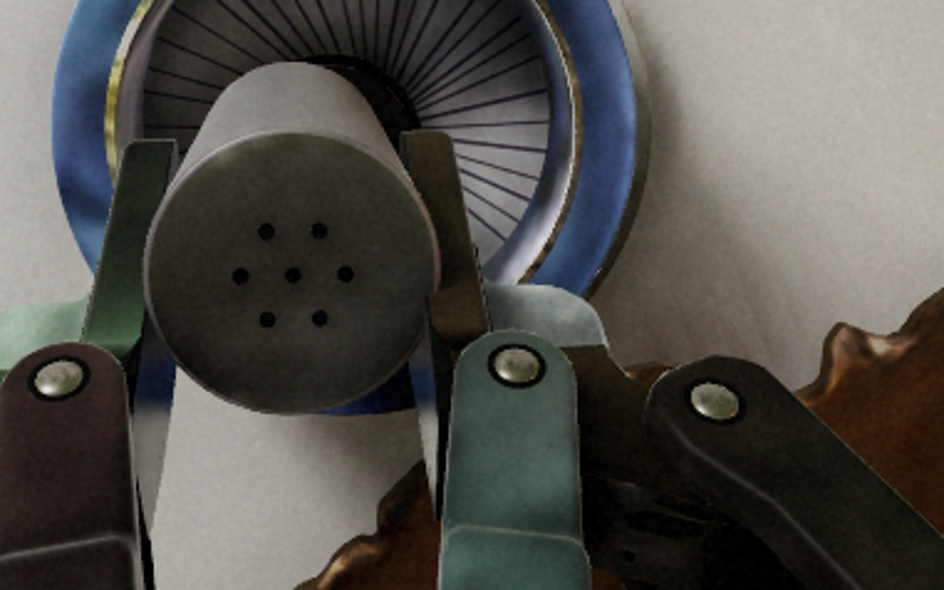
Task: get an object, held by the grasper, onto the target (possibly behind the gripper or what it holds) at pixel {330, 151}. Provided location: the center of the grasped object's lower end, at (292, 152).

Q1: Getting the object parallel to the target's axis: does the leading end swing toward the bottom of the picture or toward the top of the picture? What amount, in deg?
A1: 2.0° down

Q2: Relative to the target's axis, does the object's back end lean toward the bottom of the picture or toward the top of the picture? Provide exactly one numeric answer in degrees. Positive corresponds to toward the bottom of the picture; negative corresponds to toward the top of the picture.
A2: 2.0

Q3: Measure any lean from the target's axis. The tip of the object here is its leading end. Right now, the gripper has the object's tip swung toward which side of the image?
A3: Left

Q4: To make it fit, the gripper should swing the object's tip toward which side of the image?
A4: Right

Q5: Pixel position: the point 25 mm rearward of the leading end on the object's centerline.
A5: (292, 179)

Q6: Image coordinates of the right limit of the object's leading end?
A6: (382, 151)

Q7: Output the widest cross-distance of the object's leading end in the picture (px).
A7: 183

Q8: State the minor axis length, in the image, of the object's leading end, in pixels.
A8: 178

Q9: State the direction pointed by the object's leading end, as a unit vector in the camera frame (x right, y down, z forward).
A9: [-0.08, -0.14, 0.99]

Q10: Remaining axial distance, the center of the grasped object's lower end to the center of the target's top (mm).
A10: Can't tell exactly from nearly end-on: about 0 to 10 mm. A look from the side would help.

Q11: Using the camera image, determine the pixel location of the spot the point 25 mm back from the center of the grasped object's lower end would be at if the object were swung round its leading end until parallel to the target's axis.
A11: (283, 174)

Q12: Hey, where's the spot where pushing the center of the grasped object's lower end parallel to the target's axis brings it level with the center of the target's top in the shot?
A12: (292, 151)

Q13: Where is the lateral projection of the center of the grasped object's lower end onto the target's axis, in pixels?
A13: (329, 153)

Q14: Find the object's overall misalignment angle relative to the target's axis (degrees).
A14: 3.7
